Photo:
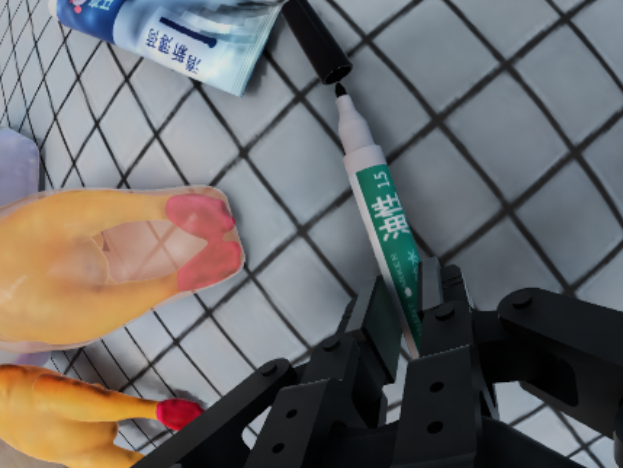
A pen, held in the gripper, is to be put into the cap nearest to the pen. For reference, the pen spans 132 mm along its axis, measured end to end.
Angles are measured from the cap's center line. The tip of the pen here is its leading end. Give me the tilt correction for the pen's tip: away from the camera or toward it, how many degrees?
Toward the camera, 9°
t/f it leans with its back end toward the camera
true
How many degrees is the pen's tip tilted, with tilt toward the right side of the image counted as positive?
11°
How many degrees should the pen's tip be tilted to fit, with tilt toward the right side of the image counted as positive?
-11°
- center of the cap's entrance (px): [338, 74]
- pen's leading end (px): [337, 83]
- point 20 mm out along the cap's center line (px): [362, 114]
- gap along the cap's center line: 4.0 mm
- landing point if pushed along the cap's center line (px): [332, 76]
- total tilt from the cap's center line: 15 deg
